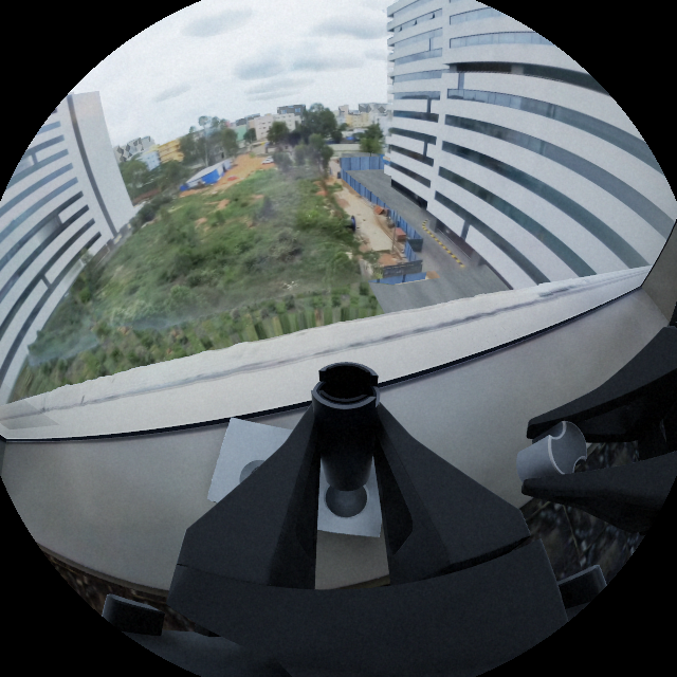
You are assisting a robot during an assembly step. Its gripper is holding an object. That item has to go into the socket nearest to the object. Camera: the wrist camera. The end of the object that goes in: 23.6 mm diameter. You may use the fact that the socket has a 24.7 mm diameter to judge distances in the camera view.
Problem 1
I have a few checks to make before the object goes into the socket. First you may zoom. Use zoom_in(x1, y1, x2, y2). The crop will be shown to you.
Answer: zoom_in(240, 330, 480, 570)
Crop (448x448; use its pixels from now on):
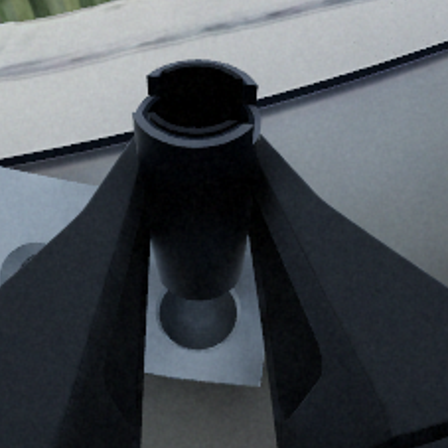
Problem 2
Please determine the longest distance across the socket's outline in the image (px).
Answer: 86
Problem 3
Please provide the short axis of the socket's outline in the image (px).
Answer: 80
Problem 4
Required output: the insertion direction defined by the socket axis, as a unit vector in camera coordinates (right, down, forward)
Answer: [0.03, 0.63, 0.78]
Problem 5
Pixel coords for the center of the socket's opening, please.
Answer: [198, 311]
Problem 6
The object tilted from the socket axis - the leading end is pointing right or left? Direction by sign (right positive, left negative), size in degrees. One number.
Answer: 0
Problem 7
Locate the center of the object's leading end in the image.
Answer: [199, 263]
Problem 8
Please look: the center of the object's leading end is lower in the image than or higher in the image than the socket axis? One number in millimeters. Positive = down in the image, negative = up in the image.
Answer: -12.7
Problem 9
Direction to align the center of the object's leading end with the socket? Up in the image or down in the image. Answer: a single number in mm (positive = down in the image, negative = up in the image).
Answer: +12.7
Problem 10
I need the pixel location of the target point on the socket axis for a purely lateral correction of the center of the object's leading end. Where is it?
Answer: [198, 308]
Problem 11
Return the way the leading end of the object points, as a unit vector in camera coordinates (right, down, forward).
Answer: [0.03, 0.85, 0.52]
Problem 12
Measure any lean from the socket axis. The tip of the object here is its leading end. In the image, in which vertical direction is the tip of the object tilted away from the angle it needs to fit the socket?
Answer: Down
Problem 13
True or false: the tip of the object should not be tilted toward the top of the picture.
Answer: False
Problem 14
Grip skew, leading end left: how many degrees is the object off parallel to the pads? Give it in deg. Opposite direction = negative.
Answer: 0
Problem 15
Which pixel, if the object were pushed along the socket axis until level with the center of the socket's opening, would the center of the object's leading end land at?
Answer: [199, 270]
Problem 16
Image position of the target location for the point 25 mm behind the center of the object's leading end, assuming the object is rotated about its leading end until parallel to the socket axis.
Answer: [199, 247]
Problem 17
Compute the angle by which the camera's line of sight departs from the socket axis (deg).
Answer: 3
